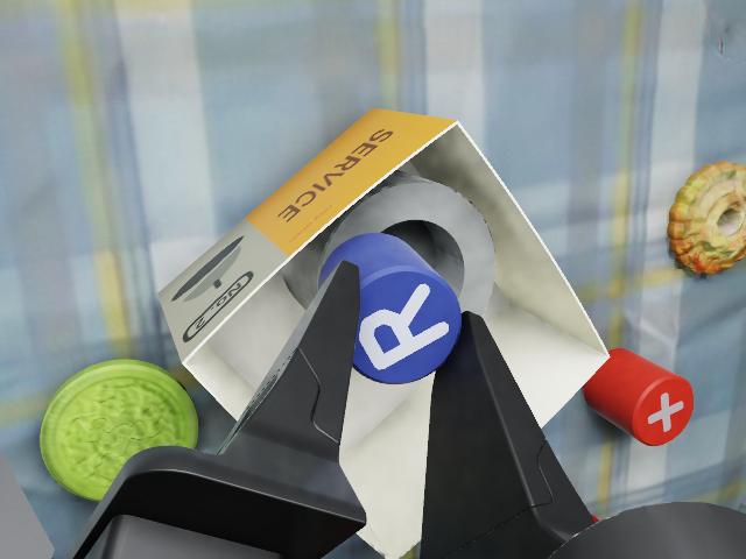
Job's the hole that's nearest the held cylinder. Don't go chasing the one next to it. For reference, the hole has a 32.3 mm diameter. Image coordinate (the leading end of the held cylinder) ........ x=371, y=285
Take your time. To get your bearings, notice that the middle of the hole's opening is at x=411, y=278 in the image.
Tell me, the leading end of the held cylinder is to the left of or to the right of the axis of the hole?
left

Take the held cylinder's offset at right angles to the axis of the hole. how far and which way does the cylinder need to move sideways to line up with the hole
14 mm right

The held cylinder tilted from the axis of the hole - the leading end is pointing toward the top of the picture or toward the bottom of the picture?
up

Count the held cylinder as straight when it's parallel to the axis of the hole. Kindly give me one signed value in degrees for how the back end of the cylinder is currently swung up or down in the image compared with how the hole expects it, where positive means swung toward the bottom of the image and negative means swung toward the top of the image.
+2.7°

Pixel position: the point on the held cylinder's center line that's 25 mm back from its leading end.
x=396, y=322

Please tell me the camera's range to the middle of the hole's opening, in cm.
19.5 cm

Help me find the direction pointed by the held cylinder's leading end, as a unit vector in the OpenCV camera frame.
[-0.22, -0.32, 0.92]

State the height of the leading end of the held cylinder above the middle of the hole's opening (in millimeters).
6 mm

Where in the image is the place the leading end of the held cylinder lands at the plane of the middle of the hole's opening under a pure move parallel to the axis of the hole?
x=364, y=279

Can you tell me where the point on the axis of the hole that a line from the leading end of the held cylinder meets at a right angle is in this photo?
x=420, y=284
